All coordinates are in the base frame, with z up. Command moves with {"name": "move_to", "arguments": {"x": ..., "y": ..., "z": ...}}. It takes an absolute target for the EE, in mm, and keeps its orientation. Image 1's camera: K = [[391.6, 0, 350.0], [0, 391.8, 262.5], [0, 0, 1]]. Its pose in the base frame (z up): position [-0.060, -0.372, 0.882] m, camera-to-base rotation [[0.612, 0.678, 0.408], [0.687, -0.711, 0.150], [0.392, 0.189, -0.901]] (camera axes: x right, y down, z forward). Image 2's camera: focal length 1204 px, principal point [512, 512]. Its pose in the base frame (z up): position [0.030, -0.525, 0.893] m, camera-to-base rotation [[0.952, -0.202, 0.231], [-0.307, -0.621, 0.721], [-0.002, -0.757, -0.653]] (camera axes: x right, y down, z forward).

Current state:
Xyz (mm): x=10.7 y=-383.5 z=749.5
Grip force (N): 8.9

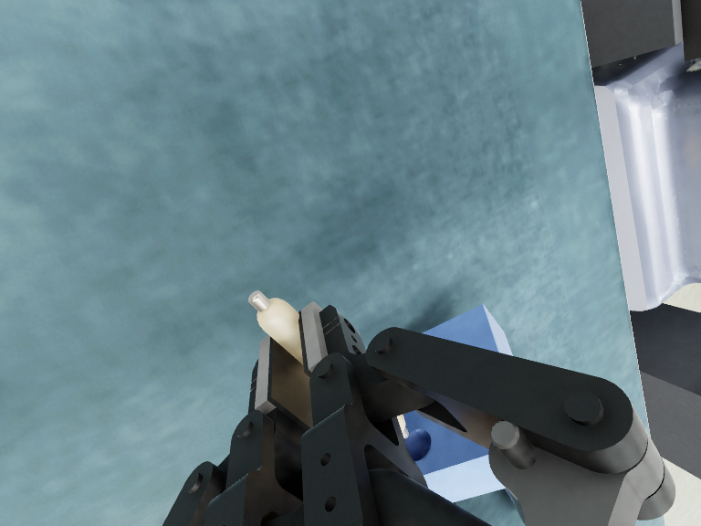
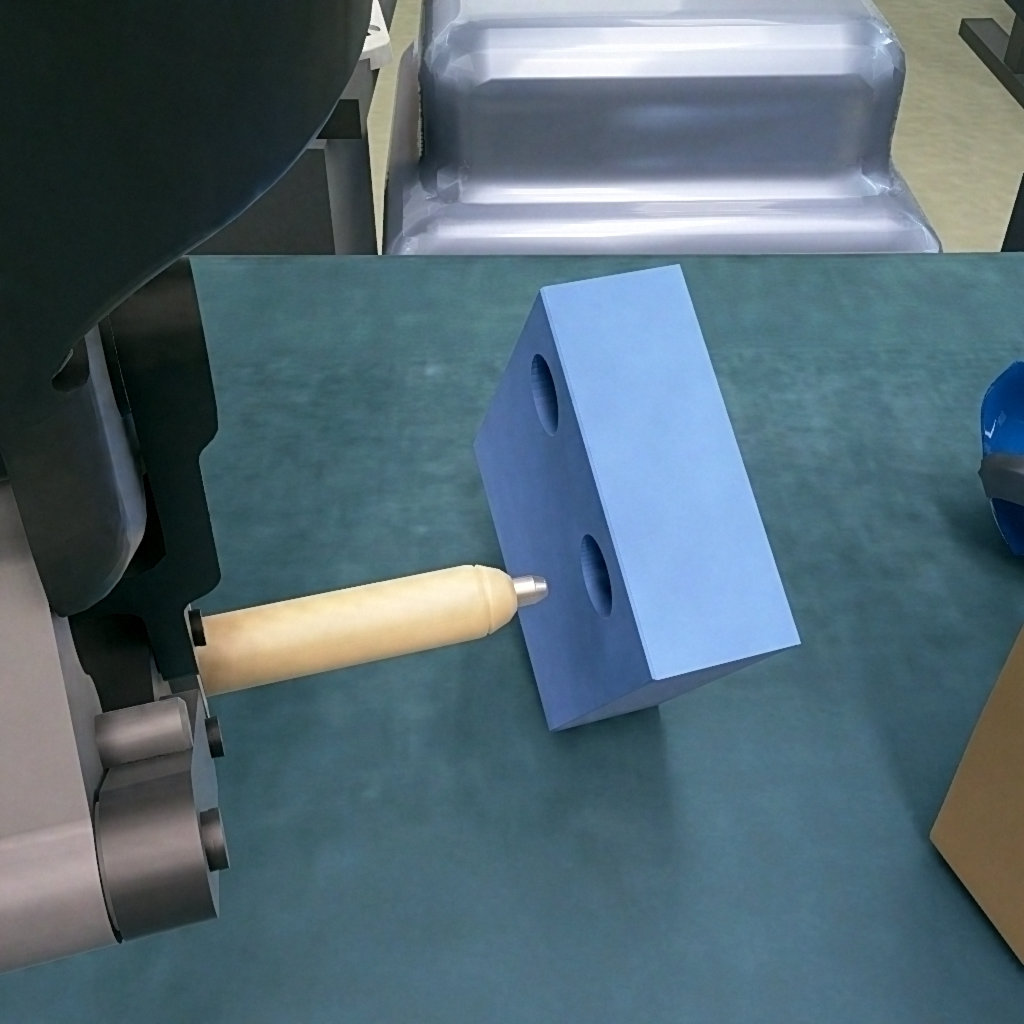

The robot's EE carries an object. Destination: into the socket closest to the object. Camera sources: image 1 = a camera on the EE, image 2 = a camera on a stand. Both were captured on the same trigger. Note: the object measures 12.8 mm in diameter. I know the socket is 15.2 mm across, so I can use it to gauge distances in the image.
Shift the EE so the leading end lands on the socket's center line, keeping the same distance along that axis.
{"name": "move_to", "arguments": {"x": 10.7, "y": -383.4, "z": 749.0}}
